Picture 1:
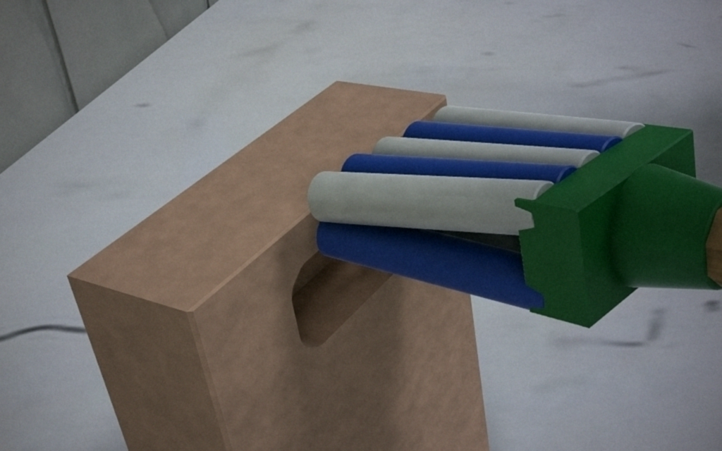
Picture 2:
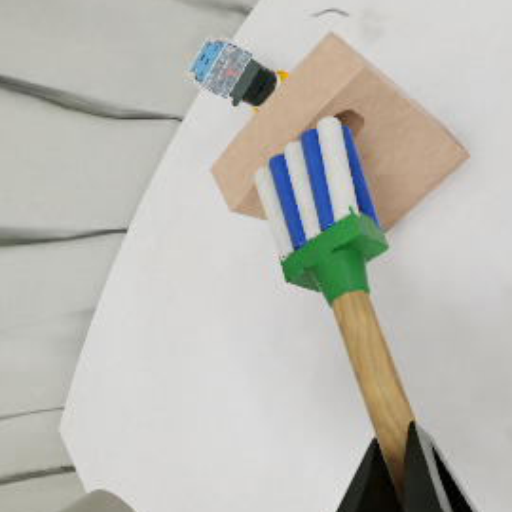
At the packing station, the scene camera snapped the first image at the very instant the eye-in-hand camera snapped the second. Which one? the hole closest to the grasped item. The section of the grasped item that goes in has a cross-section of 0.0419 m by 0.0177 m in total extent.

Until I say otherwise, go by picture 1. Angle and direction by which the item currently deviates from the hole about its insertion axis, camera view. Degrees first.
4° clockwise

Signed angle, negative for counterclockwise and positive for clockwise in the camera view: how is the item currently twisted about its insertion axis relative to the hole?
4°

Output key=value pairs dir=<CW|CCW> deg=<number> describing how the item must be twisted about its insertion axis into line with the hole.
dir=CCW deg=4

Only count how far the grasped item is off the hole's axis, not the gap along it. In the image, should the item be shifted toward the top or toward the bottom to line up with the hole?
Toward the bottom

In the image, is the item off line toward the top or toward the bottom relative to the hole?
Toward the top

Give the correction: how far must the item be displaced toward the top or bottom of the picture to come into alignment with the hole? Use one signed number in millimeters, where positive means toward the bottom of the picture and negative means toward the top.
+16.8 mm

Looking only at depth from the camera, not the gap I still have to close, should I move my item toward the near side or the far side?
Toward the far side.

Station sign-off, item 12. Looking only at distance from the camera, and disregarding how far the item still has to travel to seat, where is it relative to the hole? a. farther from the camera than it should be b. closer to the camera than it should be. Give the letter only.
b

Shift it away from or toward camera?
Away

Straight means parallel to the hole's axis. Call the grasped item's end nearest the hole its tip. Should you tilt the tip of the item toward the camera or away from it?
toward
